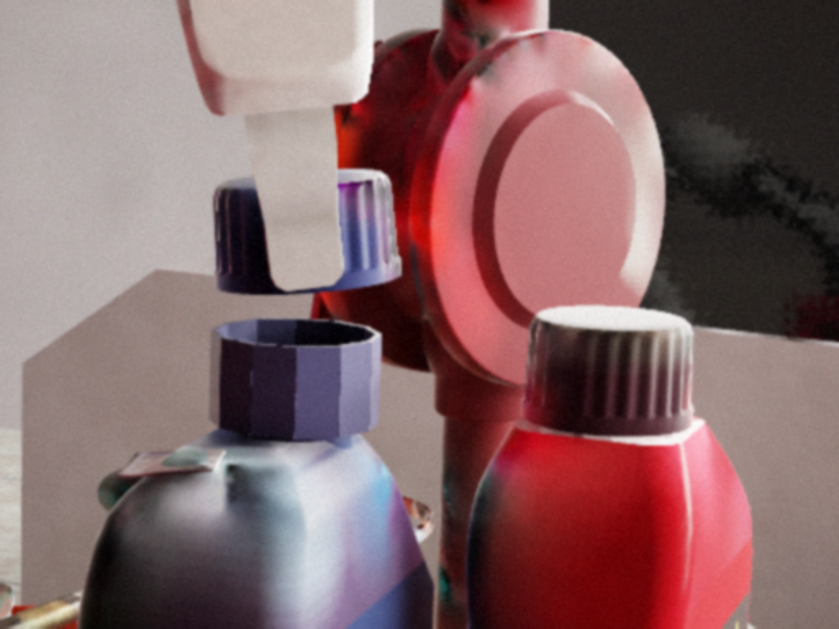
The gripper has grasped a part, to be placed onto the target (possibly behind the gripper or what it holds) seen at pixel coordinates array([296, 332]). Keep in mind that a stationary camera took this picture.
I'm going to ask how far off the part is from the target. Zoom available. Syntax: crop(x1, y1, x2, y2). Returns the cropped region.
crop(150, 160, 470, 480)
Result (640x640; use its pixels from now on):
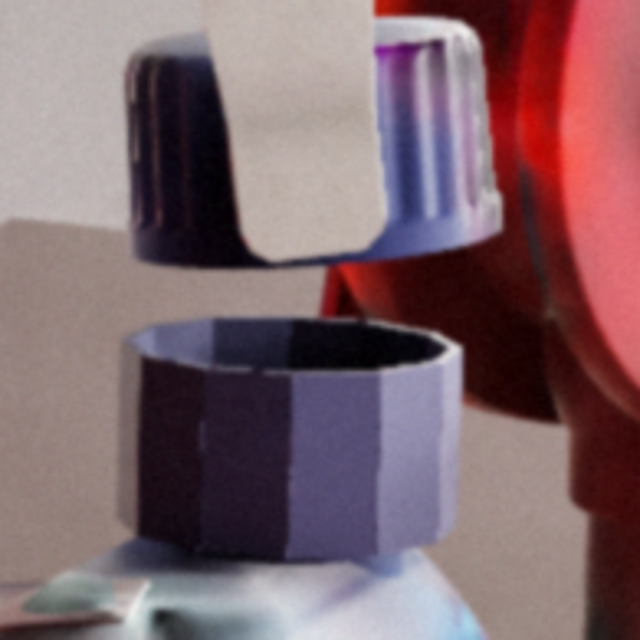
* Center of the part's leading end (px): (316, 238)
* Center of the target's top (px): (291, 343)
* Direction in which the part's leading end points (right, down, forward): [0.06, 0.98, 0.16]
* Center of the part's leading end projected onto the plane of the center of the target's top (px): (314, 315)

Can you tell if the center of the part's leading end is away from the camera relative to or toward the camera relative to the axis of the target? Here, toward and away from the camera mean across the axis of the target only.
Away

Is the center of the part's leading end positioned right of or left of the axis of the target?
Right

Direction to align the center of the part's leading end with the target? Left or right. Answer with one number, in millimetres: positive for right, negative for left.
-3

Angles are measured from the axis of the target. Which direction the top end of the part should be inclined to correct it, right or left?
It should be inclined to the right.

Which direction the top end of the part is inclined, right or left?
It is inclined to the left.
